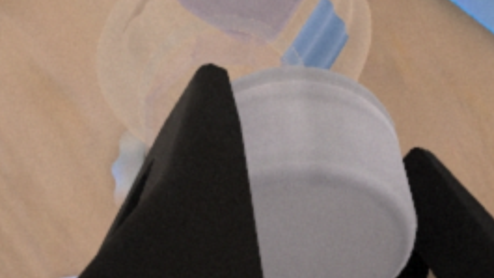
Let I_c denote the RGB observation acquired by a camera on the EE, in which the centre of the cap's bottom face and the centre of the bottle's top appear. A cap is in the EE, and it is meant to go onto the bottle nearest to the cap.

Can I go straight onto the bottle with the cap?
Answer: No. Swing the cap's rear end 22.5° nearer to the camera, pivoting on its leading end. Shift the cap 11 mm to the left and 2 mm further from the camera. Then push it straight on.
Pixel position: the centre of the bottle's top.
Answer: [222, 130]
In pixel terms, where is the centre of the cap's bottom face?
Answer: [290, 139]
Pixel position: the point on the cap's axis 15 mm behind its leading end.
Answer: [294, 214]
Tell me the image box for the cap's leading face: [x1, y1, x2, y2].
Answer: [189, 59, 390, 207]
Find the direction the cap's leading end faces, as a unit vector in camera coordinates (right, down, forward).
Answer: [-0.08, -0.58, 0.81]
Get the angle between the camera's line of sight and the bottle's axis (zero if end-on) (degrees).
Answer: 20.4°
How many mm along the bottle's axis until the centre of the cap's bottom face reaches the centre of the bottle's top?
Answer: 8 mm
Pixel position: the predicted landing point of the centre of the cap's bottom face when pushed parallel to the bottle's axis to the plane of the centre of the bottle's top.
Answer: [289, 121]
